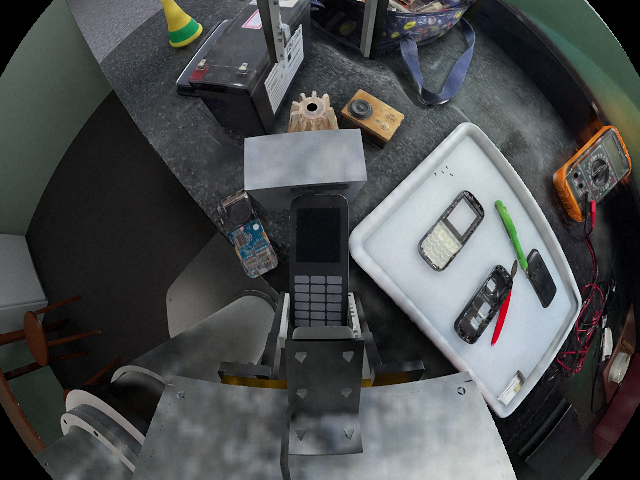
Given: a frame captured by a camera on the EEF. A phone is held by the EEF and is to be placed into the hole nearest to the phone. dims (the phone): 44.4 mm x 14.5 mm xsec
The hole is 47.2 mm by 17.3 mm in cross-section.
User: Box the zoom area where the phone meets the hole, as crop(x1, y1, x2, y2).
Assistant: crop(210, 120, 450, 360)
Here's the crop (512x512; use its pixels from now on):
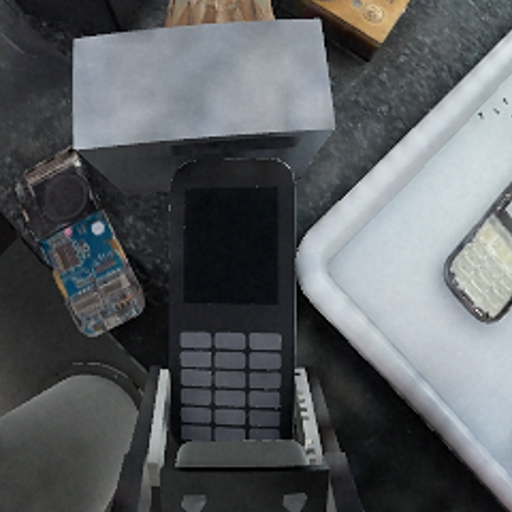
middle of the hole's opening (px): (234,145)
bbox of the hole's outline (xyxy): [165, 135, 303, 157]
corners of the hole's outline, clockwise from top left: (165,145), (303,135), (296,147), (170,157)
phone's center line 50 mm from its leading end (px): (233,302)
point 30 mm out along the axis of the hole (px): (241,229)
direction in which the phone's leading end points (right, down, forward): [0.01, -1.00, 0.05]
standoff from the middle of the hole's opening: 5.0 mm
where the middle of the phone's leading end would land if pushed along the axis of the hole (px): (232,148)
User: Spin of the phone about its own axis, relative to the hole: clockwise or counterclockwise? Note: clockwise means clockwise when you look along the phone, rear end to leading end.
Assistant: counterclockwise
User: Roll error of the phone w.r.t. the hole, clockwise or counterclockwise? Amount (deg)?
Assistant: counterclockwise, 8 degrees
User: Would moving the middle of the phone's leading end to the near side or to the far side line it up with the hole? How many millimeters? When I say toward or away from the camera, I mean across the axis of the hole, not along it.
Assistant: Unclear from this view: somewhere between 6.0 mm to the near side and 6.0 mm to the far side. A closer look or another angle would help.
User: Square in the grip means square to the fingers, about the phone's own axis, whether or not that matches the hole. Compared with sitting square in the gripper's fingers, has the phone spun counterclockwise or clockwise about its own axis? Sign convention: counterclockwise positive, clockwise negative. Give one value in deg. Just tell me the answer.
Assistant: 9
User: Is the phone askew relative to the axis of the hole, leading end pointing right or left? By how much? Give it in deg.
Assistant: right, 5 degrees
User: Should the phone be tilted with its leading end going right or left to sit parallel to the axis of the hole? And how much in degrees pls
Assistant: left, 5 degrees
